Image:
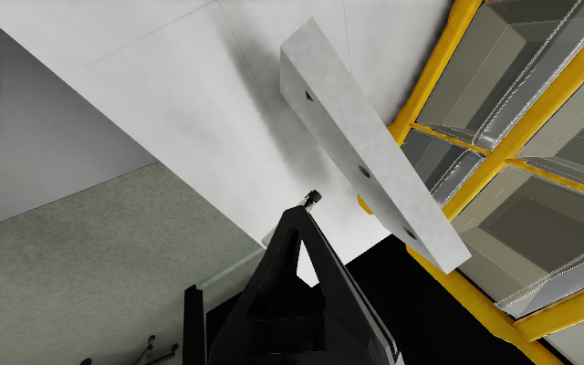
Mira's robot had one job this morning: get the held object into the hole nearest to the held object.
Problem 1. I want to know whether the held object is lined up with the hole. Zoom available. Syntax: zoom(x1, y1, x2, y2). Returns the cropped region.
zoom(280, 110, 400, 230)
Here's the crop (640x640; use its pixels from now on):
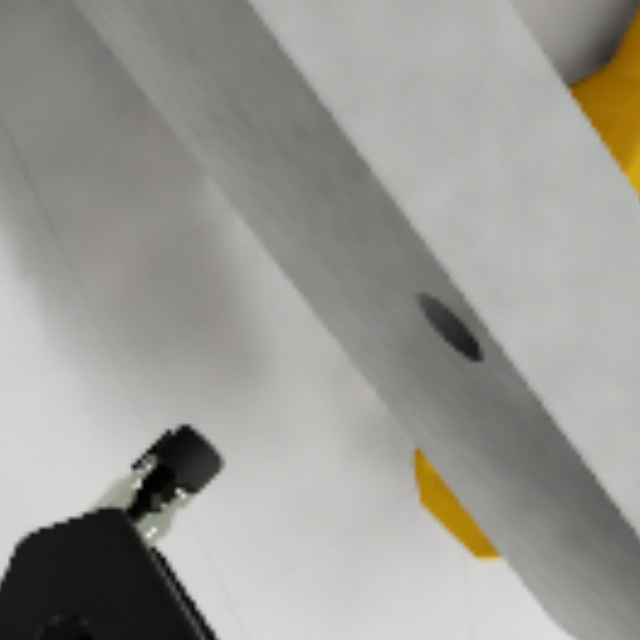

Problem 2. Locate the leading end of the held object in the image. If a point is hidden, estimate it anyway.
[205, 443]

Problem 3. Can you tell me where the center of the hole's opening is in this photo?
[448, 327]

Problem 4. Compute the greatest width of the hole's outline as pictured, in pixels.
92 px

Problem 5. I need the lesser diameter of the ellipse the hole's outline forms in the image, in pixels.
25 px

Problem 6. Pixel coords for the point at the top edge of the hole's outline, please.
[417, 293]

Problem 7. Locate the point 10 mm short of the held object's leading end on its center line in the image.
[150, 497]

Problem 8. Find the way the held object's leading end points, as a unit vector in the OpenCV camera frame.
[0.72, -0.69, 0.08]

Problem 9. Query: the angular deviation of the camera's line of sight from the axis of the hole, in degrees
75°

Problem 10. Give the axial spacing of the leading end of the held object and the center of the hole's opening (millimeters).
32 mm

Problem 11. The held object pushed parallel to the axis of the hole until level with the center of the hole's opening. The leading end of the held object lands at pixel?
[398, 285]

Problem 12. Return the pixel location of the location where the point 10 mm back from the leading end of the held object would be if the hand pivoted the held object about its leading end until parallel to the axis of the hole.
[146, 491]

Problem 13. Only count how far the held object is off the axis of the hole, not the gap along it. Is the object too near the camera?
No

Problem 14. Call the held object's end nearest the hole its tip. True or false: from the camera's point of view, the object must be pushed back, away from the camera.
False

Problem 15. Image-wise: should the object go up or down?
Down

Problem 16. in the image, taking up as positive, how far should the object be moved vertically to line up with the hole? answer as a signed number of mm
-8 mm

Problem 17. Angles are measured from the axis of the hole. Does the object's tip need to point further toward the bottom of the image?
Yes

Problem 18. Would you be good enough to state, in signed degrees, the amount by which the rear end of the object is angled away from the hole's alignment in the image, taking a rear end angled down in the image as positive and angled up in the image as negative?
+5°

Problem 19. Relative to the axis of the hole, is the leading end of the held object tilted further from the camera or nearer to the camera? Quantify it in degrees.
Further, 8°
